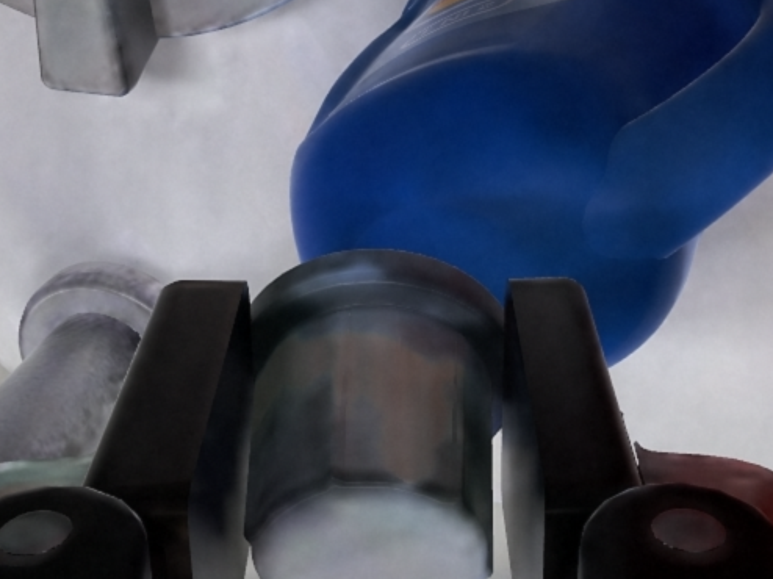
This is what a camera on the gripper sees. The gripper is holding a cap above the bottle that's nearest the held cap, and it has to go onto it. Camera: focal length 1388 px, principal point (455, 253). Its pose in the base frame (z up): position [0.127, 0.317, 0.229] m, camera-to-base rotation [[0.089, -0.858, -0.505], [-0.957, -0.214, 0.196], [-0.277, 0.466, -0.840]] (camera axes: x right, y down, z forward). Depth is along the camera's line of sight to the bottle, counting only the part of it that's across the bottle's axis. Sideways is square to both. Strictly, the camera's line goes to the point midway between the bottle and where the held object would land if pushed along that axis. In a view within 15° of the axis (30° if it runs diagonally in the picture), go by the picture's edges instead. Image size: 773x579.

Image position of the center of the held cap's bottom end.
(377, 353)
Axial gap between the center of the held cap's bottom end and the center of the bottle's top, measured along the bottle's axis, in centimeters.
2.48 cm
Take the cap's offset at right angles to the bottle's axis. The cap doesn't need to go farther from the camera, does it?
Yes, it does.
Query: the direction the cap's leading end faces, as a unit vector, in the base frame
[0.16, 0.31, -0.94]
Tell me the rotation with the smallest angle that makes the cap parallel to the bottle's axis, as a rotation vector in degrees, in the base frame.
[-18, 9, 0]
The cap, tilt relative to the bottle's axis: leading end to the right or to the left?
Left
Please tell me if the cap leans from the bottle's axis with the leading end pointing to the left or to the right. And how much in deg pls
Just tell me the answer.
Left, 20°
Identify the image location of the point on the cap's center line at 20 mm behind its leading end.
(371, 522)
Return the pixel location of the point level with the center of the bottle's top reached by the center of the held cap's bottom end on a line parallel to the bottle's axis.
(451, 232)
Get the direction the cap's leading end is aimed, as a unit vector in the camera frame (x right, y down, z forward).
[-0.02, -0.64, 0.77]
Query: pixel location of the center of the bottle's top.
(447, 297)
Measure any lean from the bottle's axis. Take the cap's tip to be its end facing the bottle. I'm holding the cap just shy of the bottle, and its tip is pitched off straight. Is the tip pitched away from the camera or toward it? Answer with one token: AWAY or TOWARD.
TOWARD
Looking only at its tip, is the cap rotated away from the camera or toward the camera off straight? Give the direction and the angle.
Toward the camera, 2°
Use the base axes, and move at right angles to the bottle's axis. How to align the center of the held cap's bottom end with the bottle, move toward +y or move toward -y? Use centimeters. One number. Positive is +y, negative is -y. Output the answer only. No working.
-0.03
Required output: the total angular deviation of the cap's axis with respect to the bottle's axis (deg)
20°
